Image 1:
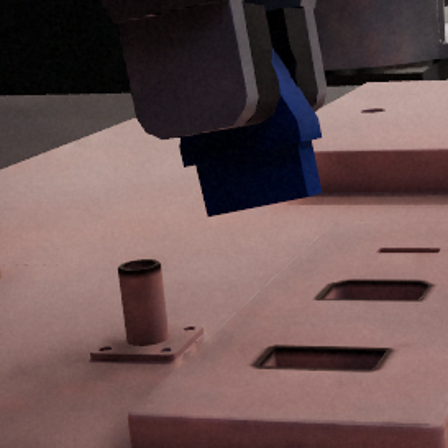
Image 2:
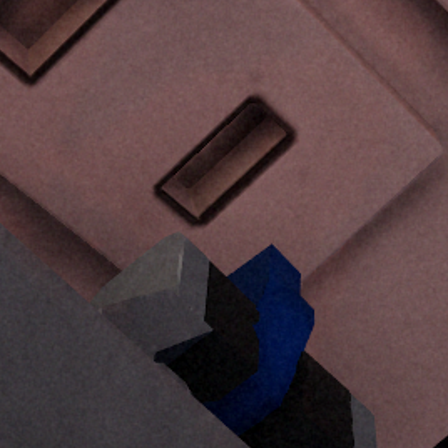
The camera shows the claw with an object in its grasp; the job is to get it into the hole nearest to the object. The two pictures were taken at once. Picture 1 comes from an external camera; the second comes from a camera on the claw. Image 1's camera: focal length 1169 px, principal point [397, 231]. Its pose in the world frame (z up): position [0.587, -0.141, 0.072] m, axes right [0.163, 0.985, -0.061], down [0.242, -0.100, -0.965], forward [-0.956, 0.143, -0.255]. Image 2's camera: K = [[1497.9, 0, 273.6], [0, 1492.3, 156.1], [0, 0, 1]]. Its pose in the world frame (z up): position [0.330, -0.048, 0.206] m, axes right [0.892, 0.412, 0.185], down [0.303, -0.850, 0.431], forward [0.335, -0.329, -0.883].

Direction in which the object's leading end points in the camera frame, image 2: [0.03, -0.46, 0.88]
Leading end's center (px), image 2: [238, 293]
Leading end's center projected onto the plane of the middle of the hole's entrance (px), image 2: [210, 203]
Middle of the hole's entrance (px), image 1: [322, 357]
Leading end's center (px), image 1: [265, 205]
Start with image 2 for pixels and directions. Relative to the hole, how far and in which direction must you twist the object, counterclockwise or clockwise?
Twist it 2° counterclockwise.
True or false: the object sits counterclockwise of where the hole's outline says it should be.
False.
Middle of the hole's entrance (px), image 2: [224, 162]
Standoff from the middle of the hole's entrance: 27.4 mm
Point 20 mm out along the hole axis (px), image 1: [313, 243]
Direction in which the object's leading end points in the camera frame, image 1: [0.21, 0.97, 0.09]
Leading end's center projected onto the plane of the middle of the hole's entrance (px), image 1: [279, 364]
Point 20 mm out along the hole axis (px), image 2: [246, 223]
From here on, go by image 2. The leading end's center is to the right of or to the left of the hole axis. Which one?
Left
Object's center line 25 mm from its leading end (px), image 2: [228, 401]
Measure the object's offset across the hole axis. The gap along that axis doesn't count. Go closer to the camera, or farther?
Closer.
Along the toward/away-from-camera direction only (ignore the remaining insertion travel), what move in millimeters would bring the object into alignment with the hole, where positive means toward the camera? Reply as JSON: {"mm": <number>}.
{"mm": 6.0}
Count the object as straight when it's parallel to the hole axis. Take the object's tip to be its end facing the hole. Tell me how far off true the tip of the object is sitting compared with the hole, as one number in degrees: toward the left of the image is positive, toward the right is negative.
-13°
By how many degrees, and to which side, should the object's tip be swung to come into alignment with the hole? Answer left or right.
13 degrees, left
